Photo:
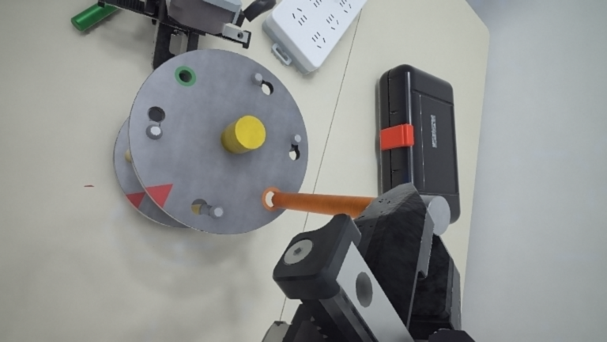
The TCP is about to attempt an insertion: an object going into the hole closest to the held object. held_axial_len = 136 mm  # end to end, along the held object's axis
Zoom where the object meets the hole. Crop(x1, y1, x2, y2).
crop(210, 150, 310, 250)
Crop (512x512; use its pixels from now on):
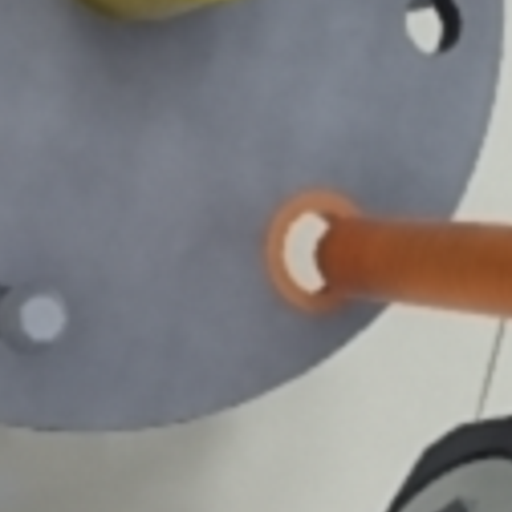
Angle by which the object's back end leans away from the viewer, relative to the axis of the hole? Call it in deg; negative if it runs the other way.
-1
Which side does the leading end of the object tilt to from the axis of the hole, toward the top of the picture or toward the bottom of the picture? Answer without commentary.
up
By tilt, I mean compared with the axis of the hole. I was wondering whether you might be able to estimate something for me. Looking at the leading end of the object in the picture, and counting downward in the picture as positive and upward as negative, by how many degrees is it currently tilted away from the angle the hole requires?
-5°
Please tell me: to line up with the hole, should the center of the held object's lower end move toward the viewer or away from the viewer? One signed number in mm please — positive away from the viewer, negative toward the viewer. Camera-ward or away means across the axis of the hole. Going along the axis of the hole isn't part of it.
-1.7
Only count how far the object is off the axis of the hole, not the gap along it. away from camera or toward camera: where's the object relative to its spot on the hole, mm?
away from camera, 1.7 mm
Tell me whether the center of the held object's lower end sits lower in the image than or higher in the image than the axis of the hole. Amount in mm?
0.7 mm lower
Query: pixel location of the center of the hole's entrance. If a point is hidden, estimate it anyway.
[321, 251]
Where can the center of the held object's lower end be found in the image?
[339, 254]
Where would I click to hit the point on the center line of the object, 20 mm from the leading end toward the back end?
[410, 261]
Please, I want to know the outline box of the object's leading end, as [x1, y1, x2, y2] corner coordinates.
[310, 222, 368, 287]
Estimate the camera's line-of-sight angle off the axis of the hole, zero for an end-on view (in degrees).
30
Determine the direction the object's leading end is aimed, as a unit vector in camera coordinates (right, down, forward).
[-0.56, 0.03, 0.83]
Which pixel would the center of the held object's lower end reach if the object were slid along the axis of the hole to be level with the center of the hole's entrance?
[331, 255]
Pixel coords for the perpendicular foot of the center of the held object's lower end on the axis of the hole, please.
[329, 250]
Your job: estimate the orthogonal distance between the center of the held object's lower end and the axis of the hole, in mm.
1.8
